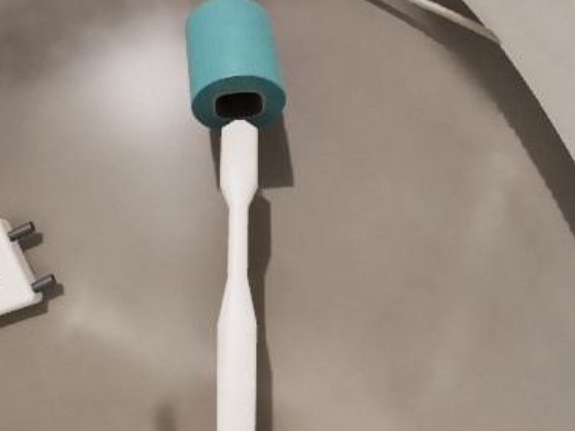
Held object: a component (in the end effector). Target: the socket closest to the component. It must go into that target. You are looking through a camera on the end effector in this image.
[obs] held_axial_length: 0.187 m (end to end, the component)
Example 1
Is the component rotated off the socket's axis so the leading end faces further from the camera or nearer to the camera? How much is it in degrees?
Nearer, 7°
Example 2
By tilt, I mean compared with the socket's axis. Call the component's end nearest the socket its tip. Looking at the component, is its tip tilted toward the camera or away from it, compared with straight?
toward
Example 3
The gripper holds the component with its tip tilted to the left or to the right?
The tip is tilted to the right.
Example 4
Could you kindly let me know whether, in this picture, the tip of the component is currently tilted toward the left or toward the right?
The tip is tilted toward the right.
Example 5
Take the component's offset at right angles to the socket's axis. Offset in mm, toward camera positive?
-7 mm
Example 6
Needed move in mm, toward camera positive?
7 mm
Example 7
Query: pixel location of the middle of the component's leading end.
[239, 122]
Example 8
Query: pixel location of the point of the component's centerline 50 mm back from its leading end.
[237, 261]
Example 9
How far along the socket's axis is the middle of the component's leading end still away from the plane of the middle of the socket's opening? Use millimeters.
2 mm
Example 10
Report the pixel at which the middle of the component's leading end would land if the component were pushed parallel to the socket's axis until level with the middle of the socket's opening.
[239, 118]
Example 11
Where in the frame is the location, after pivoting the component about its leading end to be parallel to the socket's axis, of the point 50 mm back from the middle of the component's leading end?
[256, 254]
